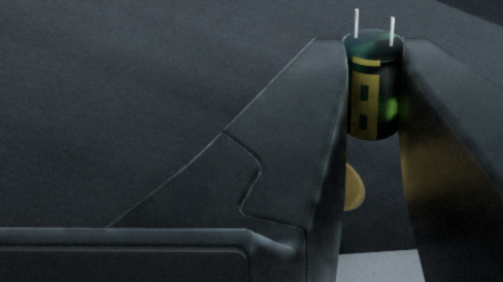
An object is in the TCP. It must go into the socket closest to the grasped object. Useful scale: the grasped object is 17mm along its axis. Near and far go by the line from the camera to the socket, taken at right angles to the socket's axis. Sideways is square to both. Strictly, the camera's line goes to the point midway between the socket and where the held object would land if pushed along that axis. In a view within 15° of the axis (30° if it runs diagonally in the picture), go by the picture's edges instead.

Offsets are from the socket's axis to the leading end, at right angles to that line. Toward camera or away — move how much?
5.4 mm away from the camera.

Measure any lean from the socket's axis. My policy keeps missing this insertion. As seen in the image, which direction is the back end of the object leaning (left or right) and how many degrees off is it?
Left, 23.4 degrees

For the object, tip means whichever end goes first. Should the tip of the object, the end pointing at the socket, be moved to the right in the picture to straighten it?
No
